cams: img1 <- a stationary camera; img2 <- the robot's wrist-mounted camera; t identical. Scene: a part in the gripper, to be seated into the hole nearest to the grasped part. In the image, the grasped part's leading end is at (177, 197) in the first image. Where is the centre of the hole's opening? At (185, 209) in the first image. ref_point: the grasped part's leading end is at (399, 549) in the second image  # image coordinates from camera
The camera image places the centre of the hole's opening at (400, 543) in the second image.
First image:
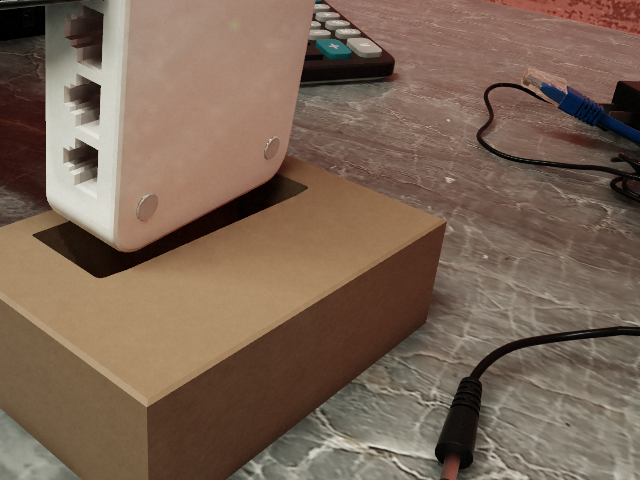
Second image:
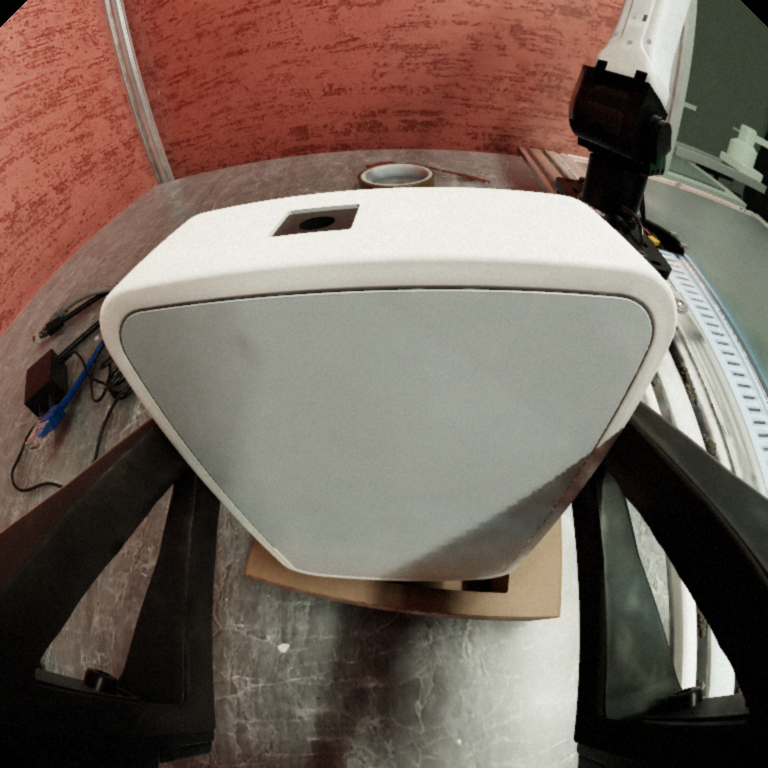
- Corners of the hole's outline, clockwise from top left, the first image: (29, 235), (244, 158), (312, 188), (101, 280)
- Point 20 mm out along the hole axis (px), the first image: (185, 139)
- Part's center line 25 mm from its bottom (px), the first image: (186, 111)
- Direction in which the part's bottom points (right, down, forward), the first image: [-0.19, 0.83, 0.53]
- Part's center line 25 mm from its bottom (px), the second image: (396, 520)
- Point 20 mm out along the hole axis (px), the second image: (398, 527)
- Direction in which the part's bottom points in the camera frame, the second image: [0.07, 0.70, 0.71]
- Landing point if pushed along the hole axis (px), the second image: (399, 551)
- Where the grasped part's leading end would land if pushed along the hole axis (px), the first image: (177, 206)

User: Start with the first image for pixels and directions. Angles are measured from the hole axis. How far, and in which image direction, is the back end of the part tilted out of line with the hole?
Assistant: 5° to the right

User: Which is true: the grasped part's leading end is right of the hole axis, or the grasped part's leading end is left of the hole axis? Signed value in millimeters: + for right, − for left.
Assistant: -1.9

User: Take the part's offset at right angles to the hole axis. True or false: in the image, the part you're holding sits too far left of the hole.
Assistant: True

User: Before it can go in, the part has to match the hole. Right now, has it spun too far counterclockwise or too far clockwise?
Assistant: counterclockwise

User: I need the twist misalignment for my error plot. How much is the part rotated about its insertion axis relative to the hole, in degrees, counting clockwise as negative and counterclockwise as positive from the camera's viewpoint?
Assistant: 7°

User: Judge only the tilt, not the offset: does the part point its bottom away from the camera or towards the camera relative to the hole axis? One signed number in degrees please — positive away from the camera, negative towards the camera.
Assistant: +4

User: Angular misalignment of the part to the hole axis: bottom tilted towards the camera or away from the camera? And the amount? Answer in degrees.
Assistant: 4° away

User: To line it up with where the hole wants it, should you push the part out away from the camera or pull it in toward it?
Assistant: Pull in

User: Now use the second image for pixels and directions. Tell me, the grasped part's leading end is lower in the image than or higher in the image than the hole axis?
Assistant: Lower
